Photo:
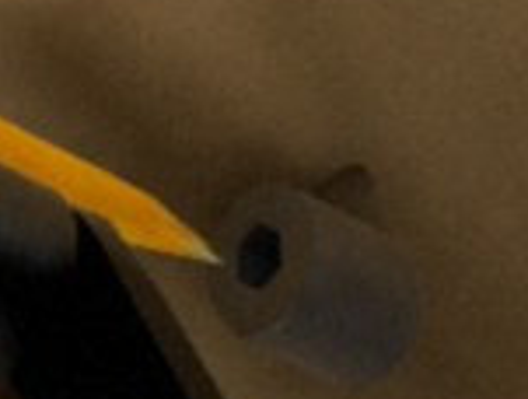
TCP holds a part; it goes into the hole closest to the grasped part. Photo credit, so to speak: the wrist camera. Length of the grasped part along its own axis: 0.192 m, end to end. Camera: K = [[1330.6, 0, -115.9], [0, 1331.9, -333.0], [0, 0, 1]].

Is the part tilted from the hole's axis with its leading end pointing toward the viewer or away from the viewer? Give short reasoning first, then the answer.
If it were straight, the part would be seen about 52° from end-on
It's seen about 45° from end-on
Its rear end leans 52 - 45 = 7° toward the viewer, so its leading end points away from the viewer
=> Away

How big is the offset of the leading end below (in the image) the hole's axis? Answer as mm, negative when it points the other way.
2.9

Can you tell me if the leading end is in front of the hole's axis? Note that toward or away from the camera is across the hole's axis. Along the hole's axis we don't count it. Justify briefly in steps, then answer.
Leading end at (224, 261), hole at (258, 256)
Gap along the axis ≈ 2.9 mm
Pushed straight in, it lands at (239, 269)
Its miss has a component of 13.8 px away from the viewer
Scale that way ≈ 4.67 px/mm
Offset = 13.8 / 4.67 = 3.0 mm
=> No

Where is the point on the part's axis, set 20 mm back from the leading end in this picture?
(127, 212)

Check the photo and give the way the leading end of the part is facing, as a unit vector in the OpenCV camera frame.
[0.78, 0.51, 0.37]

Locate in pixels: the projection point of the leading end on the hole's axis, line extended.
(243, 248)

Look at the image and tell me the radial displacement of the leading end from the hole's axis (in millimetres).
4.2
